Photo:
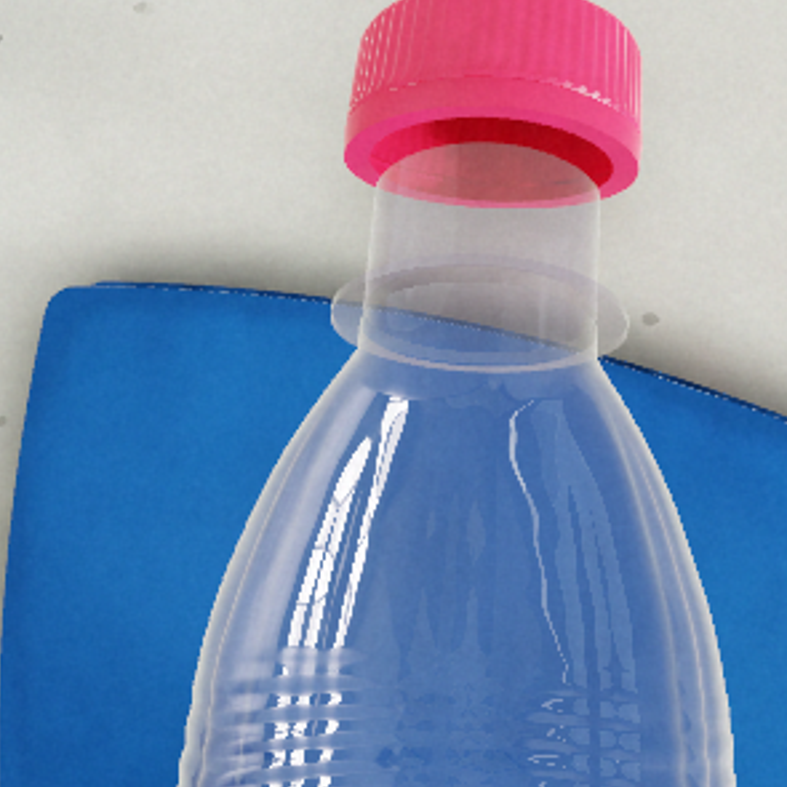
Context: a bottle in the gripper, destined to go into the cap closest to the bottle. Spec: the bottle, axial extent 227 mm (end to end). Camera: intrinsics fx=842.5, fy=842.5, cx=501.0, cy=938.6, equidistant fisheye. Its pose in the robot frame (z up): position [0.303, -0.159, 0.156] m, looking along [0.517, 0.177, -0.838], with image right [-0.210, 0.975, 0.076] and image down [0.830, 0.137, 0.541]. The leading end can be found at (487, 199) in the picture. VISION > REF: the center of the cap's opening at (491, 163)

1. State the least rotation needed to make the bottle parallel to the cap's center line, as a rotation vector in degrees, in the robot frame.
[-2, 11, 0]
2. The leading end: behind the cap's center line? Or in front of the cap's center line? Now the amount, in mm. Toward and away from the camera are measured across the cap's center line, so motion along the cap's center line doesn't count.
Behind, 4.8 mm
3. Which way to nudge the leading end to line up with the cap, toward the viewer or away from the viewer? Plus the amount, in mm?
Toward, 4.8 mm
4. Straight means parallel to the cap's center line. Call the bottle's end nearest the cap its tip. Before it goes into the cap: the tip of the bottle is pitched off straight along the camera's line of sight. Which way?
Away from the lens
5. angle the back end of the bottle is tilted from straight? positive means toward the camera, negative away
+11°
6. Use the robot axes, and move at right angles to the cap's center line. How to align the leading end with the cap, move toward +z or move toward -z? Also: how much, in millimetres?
+z, 4.8 mm
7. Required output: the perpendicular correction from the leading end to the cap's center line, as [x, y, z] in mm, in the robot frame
[-0.2, -0.2, 4.8]
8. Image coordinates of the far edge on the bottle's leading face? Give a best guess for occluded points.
(484, 246)
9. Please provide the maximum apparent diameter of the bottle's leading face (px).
225 px
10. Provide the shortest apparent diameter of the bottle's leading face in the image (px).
104 px
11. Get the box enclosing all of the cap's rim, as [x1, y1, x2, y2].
[369, 116, 613, 201]
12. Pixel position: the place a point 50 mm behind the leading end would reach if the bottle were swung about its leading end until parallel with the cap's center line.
(461, 604)
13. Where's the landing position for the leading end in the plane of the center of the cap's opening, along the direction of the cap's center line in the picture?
(489, 178)
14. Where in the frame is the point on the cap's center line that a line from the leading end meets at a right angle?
(489, 185)
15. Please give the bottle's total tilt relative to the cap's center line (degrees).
11°
